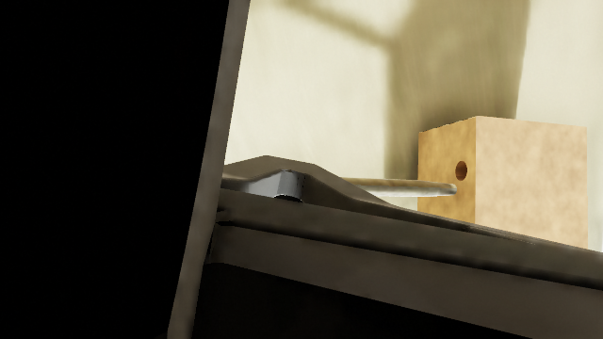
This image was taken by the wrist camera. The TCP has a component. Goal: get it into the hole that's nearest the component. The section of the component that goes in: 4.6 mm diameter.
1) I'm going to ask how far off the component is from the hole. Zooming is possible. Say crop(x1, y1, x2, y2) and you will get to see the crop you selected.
crop(330, 110, 490, 270)
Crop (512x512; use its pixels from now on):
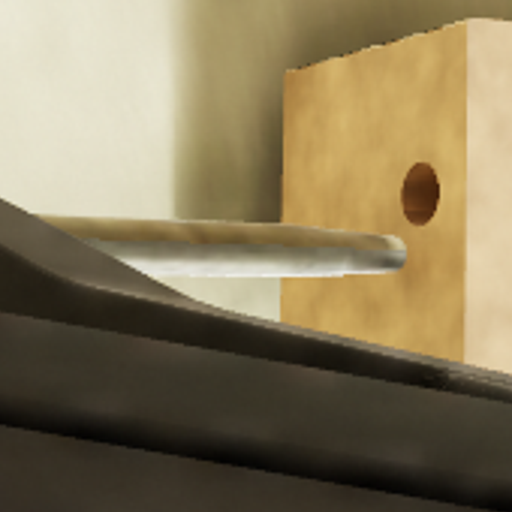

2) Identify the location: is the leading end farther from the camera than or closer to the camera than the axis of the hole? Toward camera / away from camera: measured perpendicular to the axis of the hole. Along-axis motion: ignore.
farther

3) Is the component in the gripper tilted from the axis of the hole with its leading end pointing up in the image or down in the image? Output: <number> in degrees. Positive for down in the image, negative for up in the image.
-0.8

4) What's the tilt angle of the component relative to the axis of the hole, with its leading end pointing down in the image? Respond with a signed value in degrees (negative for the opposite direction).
-0.8
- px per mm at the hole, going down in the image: 11.2
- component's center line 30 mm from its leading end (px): (114, 245)
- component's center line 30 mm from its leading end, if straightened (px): (84, 237)
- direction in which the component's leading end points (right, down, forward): [0.90, 0.04, 0.42]

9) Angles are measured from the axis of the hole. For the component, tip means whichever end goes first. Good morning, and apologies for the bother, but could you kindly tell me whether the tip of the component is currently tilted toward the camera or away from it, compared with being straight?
Away

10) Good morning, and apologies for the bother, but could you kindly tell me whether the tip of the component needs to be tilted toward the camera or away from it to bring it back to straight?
Toward
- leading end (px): (394, 254)
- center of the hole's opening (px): (420, 194)

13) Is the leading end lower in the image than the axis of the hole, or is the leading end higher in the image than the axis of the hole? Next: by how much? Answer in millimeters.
lower, 5.5 mm
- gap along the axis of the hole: 0.7 mm
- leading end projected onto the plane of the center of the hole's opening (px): (401, 254)
